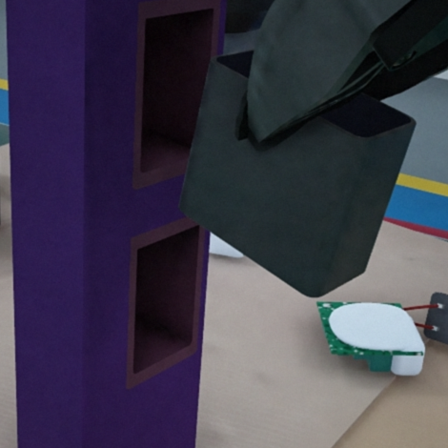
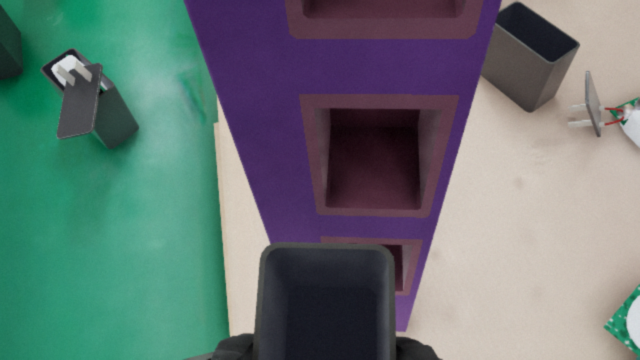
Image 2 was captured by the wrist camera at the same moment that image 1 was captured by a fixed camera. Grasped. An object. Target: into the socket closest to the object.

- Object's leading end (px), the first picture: (220, 127)
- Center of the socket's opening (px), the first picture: (177, 90)
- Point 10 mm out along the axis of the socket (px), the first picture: (198, 98)
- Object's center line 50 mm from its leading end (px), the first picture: (353, 205)
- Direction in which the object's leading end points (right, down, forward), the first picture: [-0.72, -0.45, 0.52]
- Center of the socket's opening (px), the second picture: (374, 166)
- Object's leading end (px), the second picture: (330, 266)
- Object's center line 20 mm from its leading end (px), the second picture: (328, 347)
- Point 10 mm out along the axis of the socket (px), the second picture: (374, 197)
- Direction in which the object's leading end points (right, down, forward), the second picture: [0.03, -0.93, 0.36]
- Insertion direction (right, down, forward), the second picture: [0.06, -0.86, 0.51]
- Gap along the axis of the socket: 30 mm
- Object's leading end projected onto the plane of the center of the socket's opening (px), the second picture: (336, 168)
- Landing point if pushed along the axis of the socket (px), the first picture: (152, 101)
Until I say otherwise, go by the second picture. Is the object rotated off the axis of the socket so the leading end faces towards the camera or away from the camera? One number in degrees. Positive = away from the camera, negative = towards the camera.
-10
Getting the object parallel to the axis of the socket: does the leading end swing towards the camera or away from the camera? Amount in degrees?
Away, 10°
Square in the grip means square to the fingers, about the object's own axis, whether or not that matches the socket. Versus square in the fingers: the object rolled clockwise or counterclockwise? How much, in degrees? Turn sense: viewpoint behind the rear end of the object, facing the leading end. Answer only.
Counterclockwise, 1°
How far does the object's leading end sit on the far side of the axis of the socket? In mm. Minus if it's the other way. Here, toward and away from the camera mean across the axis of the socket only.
+2
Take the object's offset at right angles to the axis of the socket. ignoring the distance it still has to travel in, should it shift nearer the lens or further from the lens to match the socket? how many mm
nearer the lens, 2 mm
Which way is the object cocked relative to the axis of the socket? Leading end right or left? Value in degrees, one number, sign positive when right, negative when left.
-1
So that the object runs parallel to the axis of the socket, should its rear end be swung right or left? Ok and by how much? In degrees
Left, 1°
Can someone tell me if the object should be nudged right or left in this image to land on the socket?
It should be nudged right.
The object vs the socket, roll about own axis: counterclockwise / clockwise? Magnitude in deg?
Clockwise, 1°
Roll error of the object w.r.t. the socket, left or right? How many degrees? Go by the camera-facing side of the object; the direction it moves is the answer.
Right, 1°
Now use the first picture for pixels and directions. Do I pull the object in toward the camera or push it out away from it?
Push it out away from the camera, 9 mm.
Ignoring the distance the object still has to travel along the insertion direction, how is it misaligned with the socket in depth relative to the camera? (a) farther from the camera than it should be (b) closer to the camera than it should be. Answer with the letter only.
b
